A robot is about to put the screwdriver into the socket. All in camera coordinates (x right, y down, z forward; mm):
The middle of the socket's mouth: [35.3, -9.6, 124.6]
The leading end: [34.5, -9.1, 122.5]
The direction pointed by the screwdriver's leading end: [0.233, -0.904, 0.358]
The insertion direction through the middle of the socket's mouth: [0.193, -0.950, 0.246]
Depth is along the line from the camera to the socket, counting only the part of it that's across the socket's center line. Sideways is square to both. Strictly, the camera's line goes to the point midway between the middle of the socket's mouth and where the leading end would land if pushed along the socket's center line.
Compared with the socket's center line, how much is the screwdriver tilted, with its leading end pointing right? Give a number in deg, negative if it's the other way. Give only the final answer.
1

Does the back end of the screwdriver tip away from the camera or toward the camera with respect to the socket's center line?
Toward

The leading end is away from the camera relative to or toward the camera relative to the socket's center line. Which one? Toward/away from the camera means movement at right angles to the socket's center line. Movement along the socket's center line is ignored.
Toward
